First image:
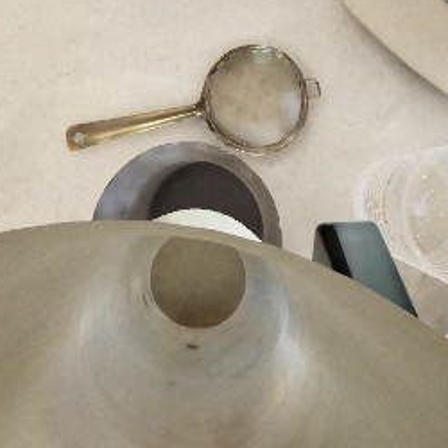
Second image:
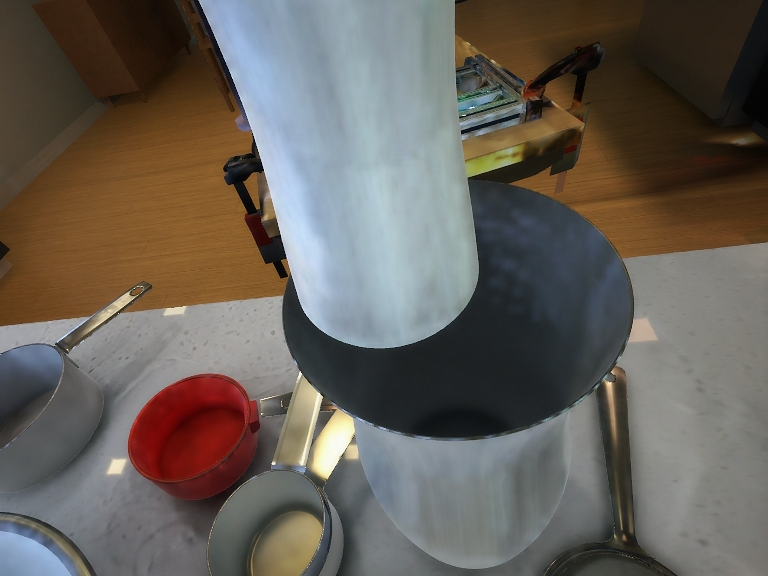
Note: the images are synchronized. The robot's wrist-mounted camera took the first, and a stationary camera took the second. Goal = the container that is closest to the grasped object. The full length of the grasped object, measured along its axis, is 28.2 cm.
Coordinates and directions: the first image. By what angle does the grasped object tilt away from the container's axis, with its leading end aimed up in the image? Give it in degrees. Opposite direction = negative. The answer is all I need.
-4
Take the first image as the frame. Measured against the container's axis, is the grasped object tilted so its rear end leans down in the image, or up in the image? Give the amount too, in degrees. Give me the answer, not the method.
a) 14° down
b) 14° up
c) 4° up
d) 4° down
c
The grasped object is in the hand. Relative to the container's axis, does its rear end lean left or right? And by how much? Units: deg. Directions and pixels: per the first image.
4° right
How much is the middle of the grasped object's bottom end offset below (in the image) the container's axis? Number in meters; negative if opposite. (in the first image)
+0.0114
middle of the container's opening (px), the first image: (185, 240)
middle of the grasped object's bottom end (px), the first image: (199, 271)
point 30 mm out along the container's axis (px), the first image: (177, 247)
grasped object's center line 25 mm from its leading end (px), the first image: (199, 274)
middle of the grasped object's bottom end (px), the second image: (386, 272)
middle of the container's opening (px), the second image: (442, 276)
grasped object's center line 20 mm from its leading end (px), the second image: (373, 209)
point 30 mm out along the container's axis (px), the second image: (431, 166)
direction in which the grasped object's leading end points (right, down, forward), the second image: [0.13, 0.59, 0.79]
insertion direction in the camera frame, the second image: [0.17, 0.66, 0.73]
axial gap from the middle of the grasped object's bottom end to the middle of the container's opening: 0.0038 m
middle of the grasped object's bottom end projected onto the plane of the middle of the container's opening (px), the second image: (389, 283)
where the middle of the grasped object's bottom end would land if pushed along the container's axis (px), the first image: (200, 269)
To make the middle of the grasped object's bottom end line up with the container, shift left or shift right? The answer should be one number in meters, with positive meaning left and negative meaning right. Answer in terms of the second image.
-0.0129
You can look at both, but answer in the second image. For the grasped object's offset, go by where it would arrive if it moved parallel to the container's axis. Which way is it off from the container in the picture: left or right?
Left
